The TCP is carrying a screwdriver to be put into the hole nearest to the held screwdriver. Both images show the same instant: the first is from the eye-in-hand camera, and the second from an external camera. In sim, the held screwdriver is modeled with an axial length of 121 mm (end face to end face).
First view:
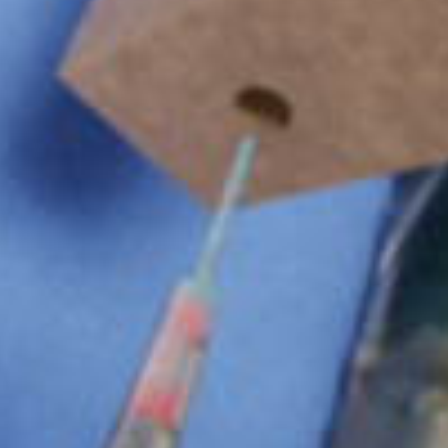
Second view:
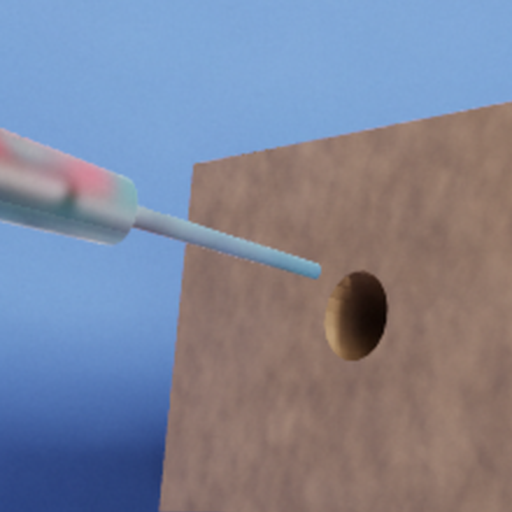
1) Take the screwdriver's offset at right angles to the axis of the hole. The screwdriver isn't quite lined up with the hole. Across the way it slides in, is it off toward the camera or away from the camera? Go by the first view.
toward
